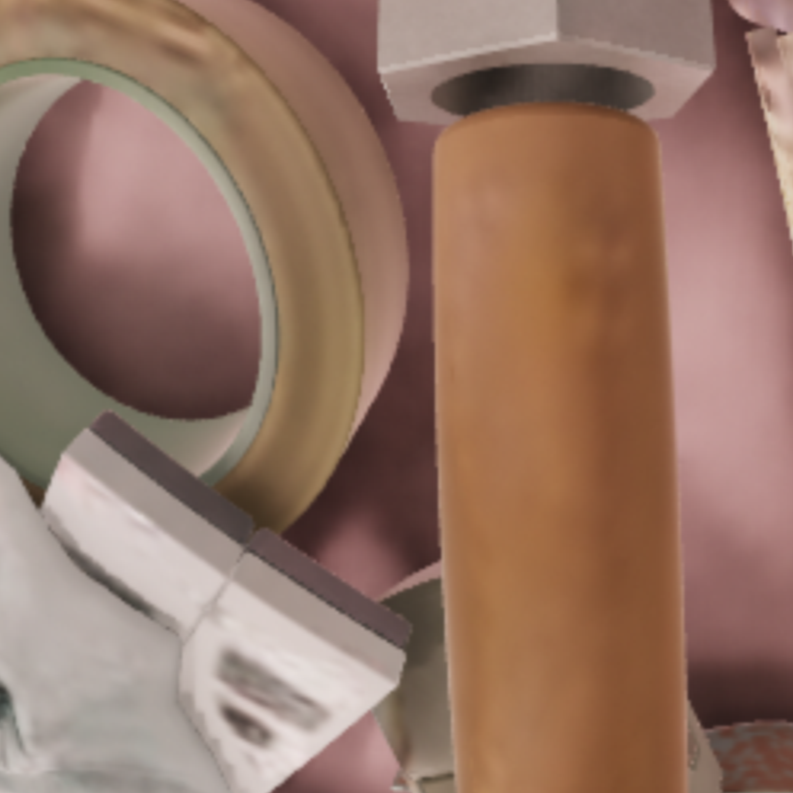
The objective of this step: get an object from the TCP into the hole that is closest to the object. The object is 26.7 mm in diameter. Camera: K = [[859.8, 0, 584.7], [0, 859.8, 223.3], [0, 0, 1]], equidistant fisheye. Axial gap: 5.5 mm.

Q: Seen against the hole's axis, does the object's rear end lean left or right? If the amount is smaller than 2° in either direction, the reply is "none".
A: none
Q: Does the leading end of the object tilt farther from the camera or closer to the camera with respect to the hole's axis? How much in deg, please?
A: Farther, 6°
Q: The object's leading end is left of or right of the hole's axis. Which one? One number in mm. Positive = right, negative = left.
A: 0.4
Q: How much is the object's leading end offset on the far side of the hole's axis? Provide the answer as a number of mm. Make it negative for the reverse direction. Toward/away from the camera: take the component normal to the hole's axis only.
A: -2.0
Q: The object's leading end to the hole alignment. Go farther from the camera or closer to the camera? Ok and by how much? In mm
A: Farther, 2.0 mm
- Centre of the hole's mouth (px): (542, 96)
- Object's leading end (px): (546, 136)
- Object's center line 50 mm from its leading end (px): (562, 568)
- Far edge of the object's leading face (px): (547, 168)
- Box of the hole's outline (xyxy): [430, 63, 654, 122]
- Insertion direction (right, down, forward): [-0.04, -0.99, 0.12]
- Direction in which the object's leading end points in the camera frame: [-0.04, -0.97, 0.22]
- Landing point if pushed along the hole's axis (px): (545, 92)
